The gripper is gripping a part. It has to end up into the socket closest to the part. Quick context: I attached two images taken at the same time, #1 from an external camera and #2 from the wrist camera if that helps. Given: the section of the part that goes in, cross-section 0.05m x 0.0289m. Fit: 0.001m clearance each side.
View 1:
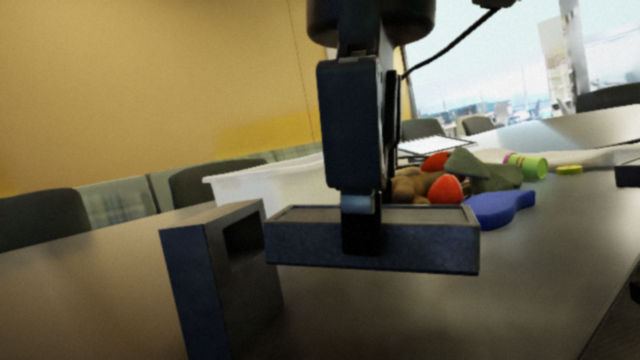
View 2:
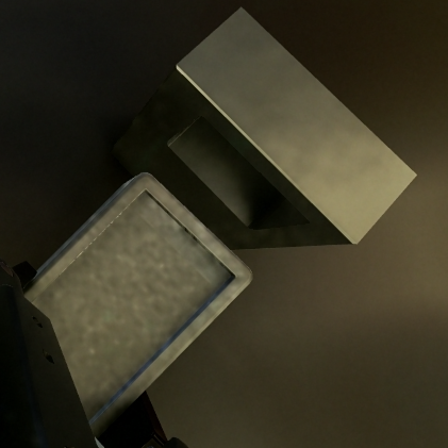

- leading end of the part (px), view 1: (277, 231)
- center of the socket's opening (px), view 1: (246, 239)
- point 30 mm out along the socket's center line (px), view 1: (284, 234)
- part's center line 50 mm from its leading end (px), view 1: (349, 233)
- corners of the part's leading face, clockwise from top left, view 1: (261, 220), (288, 204), (291, 241), (264, 264)
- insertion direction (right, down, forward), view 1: [-0.93, 0.15, 0.32]
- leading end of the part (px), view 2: (185, 220)
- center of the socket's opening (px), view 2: (228, 178)
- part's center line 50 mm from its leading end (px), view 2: (88, 318)
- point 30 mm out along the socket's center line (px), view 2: (176, 230)
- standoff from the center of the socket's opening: 26 mm
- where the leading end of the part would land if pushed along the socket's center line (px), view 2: (231, 174)
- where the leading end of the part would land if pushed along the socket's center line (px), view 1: (245, 235)

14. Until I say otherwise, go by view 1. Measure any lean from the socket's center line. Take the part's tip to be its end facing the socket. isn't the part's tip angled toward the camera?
yes

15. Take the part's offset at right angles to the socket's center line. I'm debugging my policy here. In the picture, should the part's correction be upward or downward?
Downward

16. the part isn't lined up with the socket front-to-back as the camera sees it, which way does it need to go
back, away from the camera

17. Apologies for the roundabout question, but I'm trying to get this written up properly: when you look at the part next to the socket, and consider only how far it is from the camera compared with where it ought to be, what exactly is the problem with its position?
It's too close to the camera

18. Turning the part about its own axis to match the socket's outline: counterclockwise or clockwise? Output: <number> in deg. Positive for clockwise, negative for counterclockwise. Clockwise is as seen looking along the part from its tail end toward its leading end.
0.1

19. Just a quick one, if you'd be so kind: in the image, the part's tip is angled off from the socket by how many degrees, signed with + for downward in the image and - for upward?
-7.4°

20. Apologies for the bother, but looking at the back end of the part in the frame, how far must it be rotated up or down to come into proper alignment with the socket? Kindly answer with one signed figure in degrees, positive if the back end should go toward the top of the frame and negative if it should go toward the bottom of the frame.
+7.4°

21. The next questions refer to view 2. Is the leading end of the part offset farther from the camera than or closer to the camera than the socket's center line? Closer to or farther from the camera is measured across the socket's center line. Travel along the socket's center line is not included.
closer

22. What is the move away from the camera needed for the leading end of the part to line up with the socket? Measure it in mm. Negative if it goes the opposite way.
3
